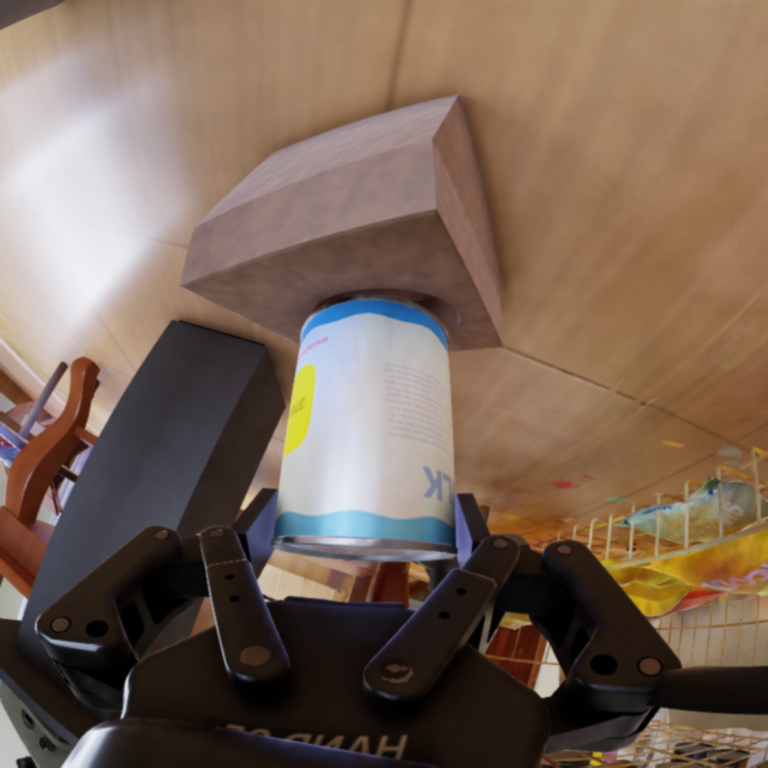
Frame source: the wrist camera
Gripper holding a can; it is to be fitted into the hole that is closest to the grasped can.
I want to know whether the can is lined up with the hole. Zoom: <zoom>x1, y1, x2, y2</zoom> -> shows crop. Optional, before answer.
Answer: <zoom>200, 240, 650, 690</zoom>
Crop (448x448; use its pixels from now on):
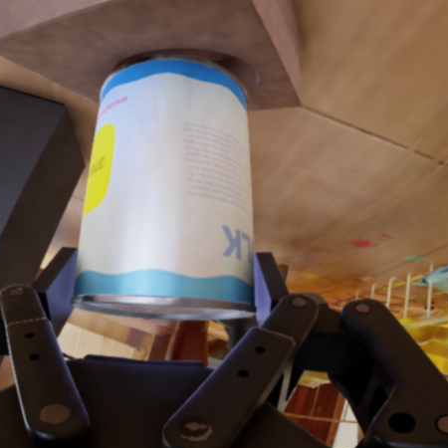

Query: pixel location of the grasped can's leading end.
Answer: [173, 103]

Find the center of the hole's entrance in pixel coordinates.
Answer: [184, 81]

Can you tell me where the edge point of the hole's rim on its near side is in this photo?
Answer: [187, 48]

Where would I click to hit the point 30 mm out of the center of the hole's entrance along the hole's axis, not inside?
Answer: [183, 138]

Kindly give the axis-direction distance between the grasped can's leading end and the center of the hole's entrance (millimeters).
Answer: 12.4 mm

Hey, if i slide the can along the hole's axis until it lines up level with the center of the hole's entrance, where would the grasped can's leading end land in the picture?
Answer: [174, 80]

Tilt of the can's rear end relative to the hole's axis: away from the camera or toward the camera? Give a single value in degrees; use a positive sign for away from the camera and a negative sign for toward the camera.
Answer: -17

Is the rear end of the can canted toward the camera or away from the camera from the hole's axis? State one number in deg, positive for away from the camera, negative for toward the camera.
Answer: -17

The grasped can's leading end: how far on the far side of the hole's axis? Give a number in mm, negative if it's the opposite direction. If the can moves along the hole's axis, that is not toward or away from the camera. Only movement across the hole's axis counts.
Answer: -0.6
